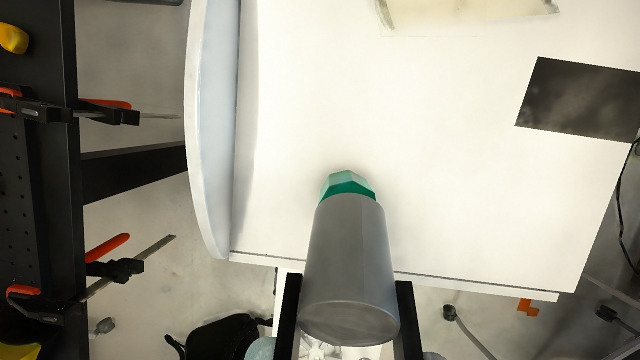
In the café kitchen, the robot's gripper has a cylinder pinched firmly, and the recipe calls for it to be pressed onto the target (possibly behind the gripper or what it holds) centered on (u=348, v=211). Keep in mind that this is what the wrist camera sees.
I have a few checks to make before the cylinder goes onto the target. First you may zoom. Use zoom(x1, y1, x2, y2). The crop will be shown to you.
zoom(220, 120, 460, 360)
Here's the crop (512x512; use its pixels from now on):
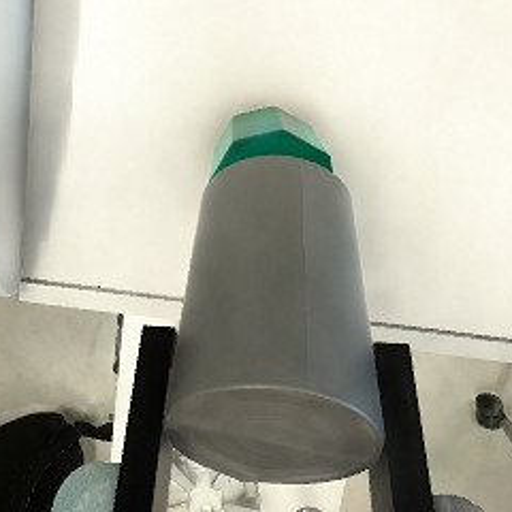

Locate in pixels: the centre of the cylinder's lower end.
(276, 210)

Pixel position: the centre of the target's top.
(273, 194)

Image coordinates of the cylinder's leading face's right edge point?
(353, 205)

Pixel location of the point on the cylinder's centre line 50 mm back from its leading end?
(272, 382)

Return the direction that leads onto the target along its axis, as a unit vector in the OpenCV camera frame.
[0.04, -0.22, 0.97]

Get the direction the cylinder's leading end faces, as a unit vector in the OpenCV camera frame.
[0.11, -0.62, 0.78]

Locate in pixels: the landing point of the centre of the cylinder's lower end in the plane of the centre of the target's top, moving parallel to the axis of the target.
(273, 194)

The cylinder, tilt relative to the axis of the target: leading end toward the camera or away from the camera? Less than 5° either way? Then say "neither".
toward

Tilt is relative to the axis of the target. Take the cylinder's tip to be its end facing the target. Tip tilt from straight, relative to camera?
24° toward the camera.

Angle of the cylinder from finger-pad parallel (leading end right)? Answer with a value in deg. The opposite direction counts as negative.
+1

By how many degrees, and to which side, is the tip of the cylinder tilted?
9° to the right

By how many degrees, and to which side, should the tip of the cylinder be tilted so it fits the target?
9° to the left
